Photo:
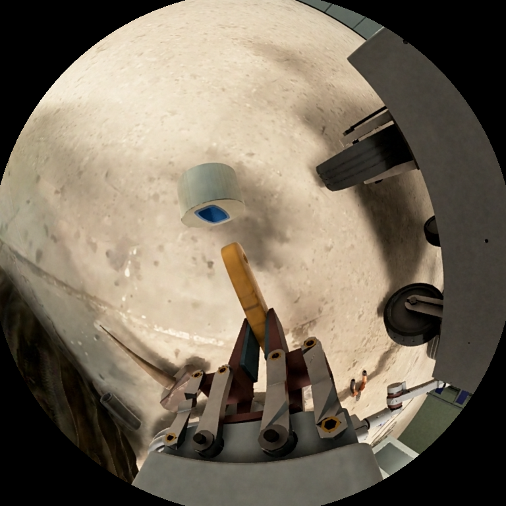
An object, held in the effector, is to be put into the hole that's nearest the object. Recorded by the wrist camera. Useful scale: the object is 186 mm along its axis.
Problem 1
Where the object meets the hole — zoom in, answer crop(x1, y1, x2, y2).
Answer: crop(120, 150, 330, 360)
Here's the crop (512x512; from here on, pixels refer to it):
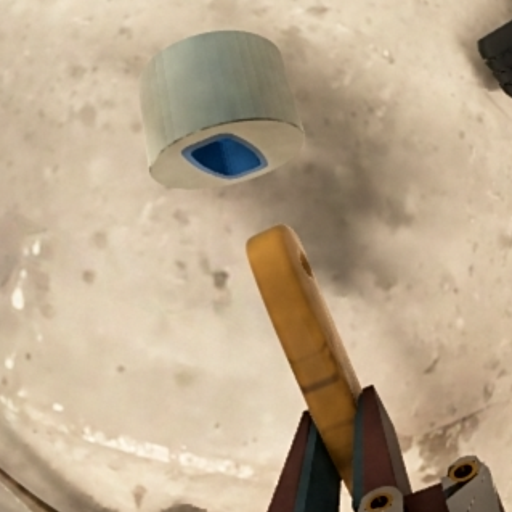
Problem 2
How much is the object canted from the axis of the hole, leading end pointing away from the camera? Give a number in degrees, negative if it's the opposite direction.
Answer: 8
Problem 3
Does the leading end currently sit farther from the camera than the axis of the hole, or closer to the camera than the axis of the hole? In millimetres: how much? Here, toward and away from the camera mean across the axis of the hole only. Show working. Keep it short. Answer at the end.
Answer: Leading end at (269, 233), hole at (228, 159)
Gap along the axis ≈ 33.7 mm
Pushed straight in, it lands at (249, 151)
Its miss has a component of 2.2 px closer to the camera
Scale that way ≈ 0.95 px/mm
Offset = 2.2 / 0.95 = 2.3 mm
So: Closer, 2.3 mm
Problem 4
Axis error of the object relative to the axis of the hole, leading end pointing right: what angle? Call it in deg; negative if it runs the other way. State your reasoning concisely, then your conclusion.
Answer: Leading end at (269, 233)
50 mm back along its center line: (320, 358)
If it were straight, that would be at (304, 363)
The difference has a component of 15.2 px right
At about 2.78 px/mm, that's 15.2 / 2.78 = 5.5 mm
Its tail end leans asin(5.5 / 50) = 6° that way, so its leading end points left
So: -6
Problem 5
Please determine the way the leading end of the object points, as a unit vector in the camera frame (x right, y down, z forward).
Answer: [-0.38, -0.89, 0.25]
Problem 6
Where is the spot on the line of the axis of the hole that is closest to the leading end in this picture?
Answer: (247, 240)
